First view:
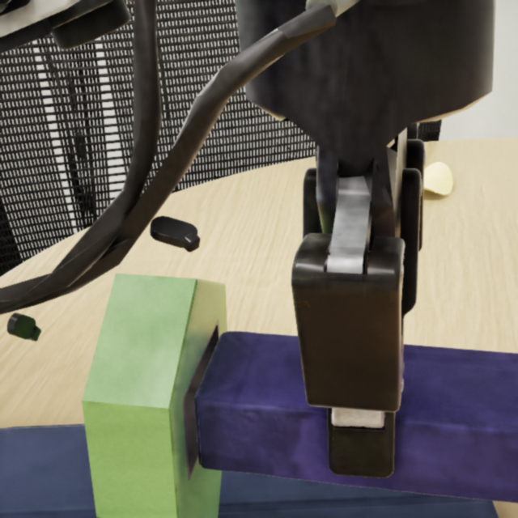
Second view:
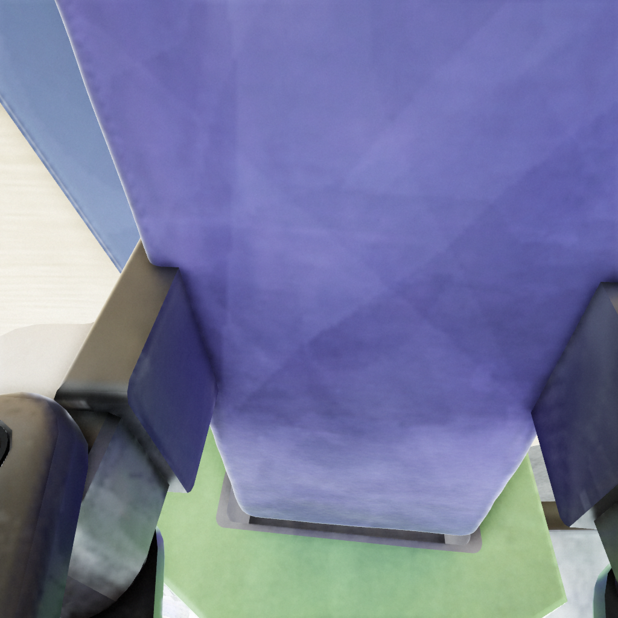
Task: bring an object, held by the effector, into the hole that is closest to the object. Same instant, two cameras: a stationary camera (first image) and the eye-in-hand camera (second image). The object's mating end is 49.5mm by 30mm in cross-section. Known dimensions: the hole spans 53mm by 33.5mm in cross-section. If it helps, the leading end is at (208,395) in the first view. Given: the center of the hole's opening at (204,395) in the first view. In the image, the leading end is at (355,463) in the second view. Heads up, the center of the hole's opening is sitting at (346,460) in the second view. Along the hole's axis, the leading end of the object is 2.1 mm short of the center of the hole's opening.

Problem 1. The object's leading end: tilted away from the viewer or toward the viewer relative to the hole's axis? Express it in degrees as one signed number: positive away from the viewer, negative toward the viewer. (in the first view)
1
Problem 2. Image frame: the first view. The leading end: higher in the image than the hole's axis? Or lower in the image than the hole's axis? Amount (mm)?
0 mm
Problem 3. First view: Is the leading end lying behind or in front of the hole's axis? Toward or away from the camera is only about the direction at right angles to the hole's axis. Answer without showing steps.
In front
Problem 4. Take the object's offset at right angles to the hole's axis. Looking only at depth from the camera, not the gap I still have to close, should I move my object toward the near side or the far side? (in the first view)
Toward the far side.
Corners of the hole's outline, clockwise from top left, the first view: (217,321), (221,392), (189,477), (184,399)
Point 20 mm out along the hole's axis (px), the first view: (257,400)
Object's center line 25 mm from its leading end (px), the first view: (274,402)
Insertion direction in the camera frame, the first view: [-0.98, -0.06, 0.17]
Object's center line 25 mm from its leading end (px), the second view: (360,402)
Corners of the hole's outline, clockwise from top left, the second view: (252,395), (451,407), (472,546), (222,522)
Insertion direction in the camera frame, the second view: [0.05, 0.72, 0.69]
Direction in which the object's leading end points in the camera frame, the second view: [0.04, 0.72, 0.70]
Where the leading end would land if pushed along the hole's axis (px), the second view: (355,467)
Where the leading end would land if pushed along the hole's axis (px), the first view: (202,395)
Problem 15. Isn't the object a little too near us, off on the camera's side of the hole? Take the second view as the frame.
Yes
